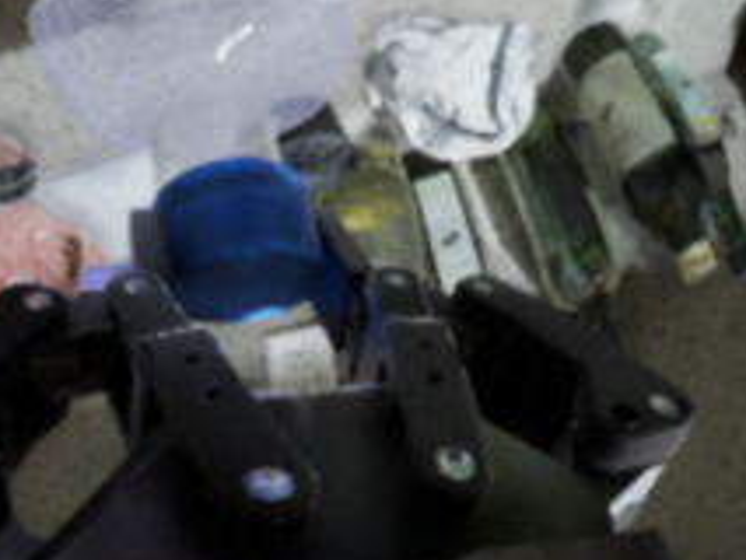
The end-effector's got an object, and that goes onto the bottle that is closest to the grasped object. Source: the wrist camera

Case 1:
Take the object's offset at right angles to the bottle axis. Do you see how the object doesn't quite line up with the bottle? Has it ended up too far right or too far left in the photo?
It's ended up too far right.
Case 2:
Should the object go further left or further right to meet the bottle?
left
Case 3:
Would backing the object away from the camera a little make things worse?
No
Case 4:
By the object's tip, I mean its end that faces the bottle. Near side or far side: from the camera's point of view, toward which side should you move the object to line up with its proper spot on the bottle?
Far side
